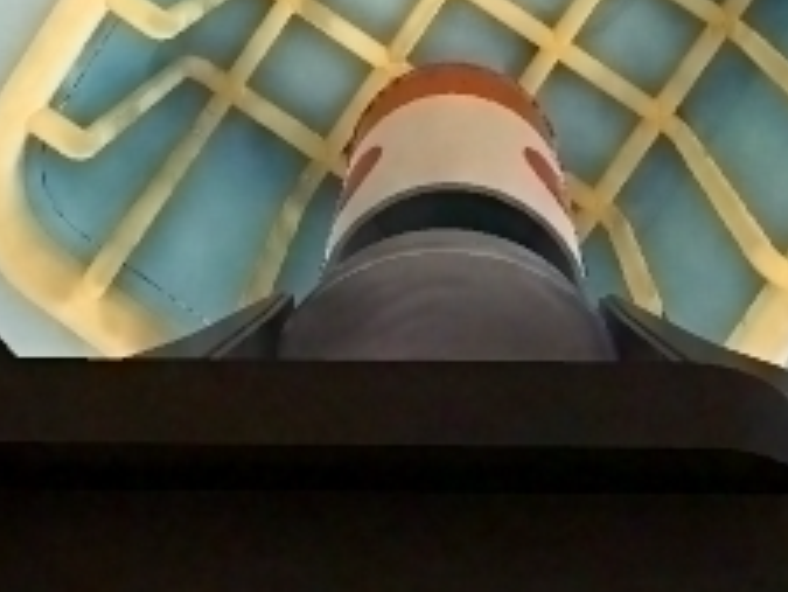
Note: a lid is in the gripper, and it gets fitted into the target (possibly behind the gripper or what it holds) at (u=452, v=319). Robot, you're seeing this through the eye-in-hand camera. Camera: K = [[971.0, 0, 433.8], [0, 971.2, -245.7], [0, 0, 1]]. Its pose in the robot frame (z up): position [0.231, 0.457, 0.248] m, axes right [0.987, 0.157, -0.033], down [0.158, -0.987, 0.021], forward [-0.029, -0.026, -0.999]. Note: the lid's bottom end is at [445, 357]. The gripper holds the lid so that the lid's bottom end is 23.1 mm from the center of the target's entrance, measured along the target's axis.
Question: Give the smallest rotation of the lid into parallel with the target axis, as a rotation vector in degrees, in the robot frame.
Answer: [-12, -3, 0]
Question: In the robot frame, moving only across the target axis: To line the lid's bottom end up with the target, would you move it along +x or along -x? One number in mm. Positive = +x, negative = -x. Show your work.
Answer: Move right ≈ 0.9 mm, along [0.99, 0.13, 0.00]
Move farther from the camera ≈ 8.8 mm, along [0.13, -0.99, 0.00]
x: 0.9 × 0.99 + 8.8 × 0.13 = 2.0 mm
Answer: 2.0
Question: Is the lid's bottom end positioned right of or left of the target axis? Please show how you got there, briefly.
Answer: Leading end at [445, 357], target at [452, 319]
Gap along the axis ≈ 23.1 mm
Pushed straight in, it lands at [448, 264]
Its miss has a component of 5.5 px left
Scale that way ≈ 6.29 px/mm
Offset = 5.5 / 6.29 = 0.9 mm
Answer: Left
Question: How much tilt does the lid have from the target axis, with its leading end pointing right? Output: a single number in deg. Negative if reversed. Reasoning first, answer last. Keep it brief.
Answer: Leading end at [445, 357]
10 mm back along its center line: [446, 424]
If it were straight, that would be at [443, 409]
The difference has a component of 2.6 px right
At about 8.0 px/mm, that's 2.6 / 8.0 = 0.3 mm
Its back end leans asin(0.3 / 10) = 2° that way, so its leading end points left
Answer: -2
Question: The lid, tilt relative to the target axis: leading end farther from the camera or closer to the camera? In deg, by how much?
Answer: Closer, 12 deg
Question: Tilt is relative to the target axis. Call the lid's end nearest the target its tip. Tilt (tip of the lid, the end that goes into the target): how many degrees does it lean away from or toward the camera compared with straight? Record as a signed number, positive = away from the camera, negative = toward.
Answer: -12°
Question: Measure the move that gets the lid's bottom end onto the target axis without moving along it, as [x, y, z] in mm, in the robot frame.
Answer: [2.0, -8.6, 0.0]
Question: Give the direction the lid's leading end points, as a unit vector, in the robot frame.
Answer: [-0.06, 0.21, -0.98]
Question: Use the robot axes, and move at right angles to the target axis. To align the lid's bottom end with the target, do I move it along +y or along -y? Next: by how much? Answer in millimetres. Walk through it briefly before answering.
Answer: Move right ≈ 0.9 mm, along [0.99, 0.13, 0.00]
Move farther from the camera ≈ 8.8 mm, along [0.13, -0.99, 0.00]
y: 0.9 × 0.13 + 8.8 × -0.99 = -8.6 mm
Answer: -y, 8.6 mm
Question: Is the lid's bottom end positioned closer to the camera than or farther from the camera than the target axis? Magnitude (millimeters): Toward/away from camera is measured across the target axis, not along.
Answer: Closer, 8.8 mm
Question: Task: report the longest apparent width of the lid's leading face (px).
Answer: 305 px
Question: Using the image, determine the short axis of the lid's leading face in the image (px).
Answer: 250 px
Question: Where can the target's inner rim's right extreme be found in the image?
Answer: [585, 325]
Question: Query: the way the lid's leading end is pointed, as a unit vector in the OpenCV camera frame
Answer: [0.00, -0.24, 0.97]
